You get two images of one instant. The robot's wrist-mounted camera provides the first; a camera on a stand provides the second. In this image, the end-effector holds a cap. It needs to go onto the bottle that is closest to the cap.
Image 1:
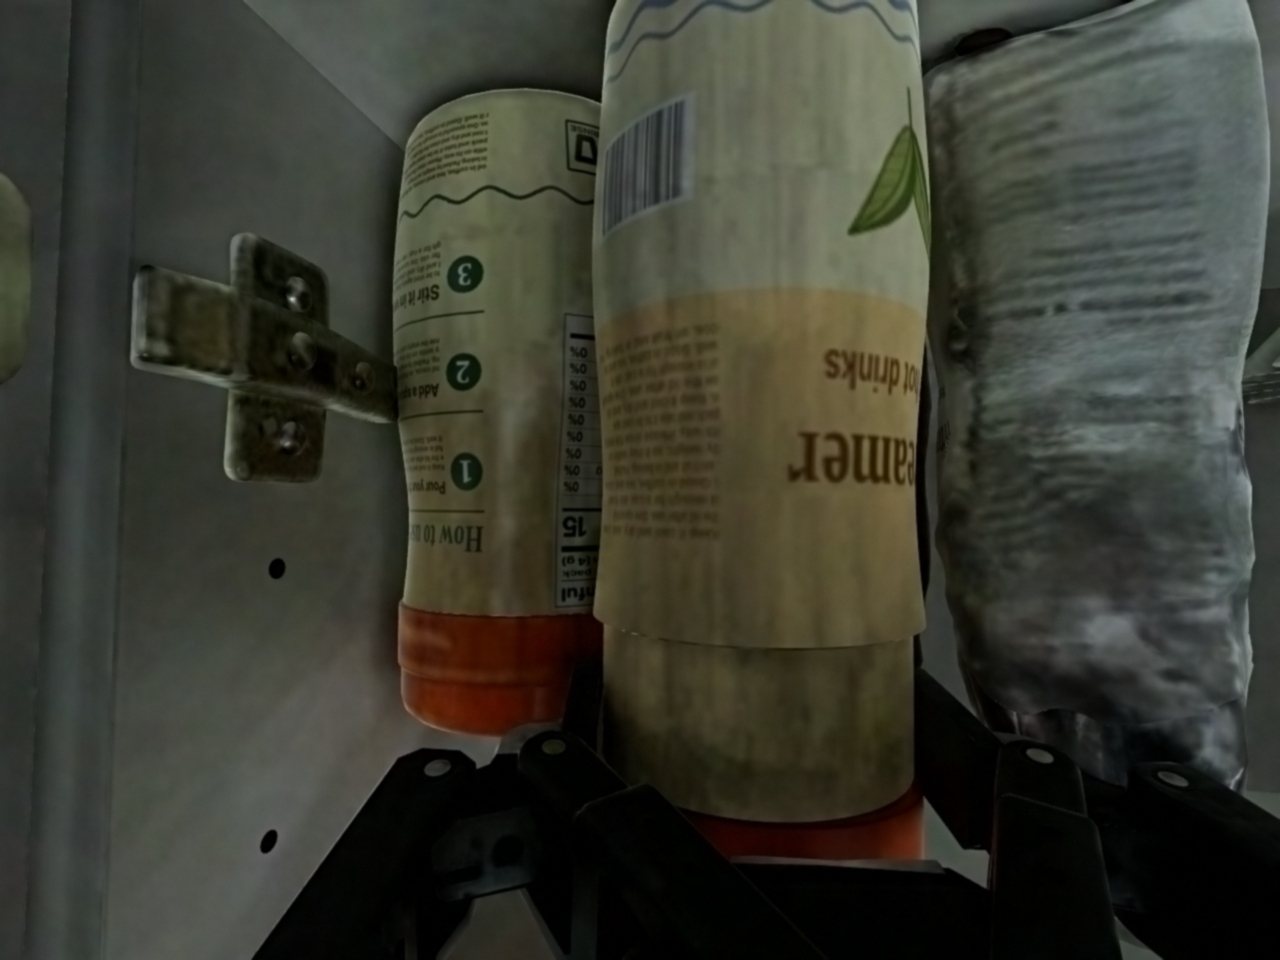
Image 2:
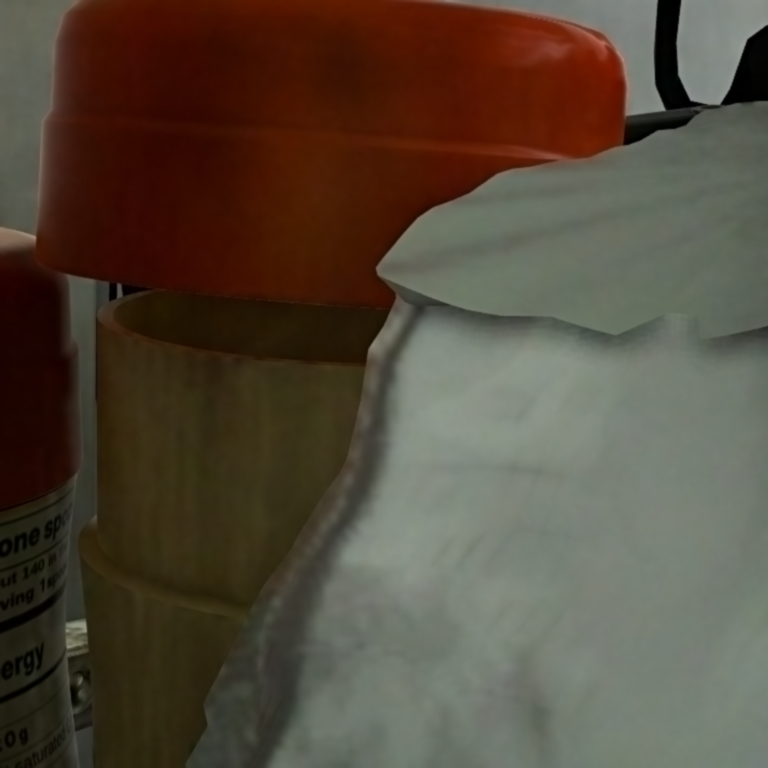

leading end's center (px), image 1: [753, 758]
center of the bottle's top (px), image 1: [753, 746]
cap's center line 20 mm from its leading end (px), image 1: [751, 847]
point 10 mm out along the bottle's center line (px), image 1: [753, 791]
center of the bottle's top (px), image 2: [360, 316]
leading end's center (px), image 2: [328, 281]
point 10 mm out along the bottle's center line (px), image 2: [363, 240]
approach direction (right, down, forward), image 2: [-0.04, 0.98, 0.20]
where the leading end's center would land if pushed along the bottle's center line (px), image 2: [327, 321]
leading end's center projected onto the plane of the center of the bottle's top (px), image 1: [753, 736]
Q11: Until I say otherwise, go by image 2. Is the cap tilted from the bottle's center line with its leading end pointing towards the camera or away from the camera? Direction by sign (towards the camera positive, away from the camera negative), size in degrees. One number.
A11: 4
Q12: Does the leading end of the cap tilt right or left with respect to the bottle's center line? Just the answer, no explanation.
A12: left
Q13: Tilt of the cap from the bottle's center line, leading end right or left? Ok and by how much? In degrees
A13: left, 2°
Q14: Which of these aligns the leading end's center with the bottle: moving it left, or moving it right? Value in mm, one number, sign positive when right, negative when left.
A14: 4.4
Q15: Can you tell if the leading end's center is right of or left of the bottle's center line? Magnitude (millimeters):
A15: left, 4.4 mm
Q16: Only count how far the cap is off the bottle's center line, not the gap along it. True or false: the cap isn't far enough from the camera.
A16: True
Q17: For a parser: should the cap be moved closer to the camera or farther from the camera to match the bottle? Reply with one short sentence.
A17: It should be moved farther from the camera.
